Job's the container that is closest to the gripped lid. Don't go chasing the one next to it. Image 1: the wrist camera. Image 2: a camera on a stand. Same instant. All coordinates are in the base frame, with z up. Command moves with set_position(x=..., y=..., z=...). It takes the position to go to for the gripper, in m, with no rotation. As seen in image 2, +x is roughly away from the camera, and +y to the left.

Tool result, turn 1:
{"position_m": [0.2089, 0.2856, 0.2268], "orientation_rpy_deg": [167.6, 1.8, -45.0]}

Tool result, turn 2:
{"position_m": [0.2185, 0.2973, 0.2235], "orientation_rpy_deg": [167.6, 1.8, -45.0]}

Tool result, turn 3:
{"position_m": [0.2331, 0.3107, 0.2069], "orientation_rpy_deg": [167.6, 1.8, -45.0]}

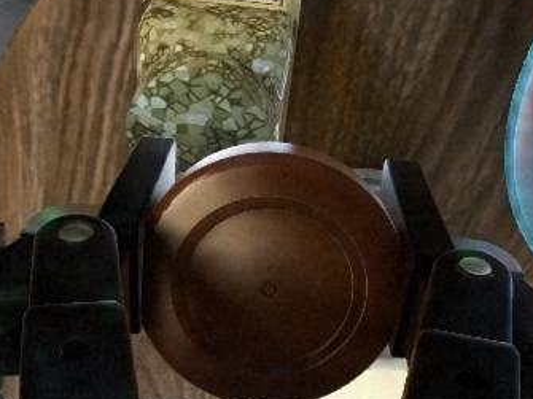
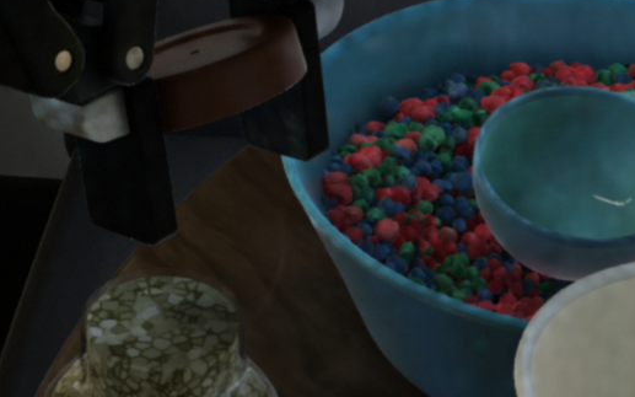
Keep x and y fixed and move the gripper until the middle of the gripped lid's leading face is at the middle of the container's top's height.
set_position(x=0.2331, y=0.3107, z=0.1615)

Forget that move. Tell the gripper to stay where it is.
set_position(x=0.2331, y=0.3107, z=0.2069)

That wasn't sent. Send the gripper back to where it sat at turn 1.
set_position(x=0.2089, y=0.2856, z=0.2268)
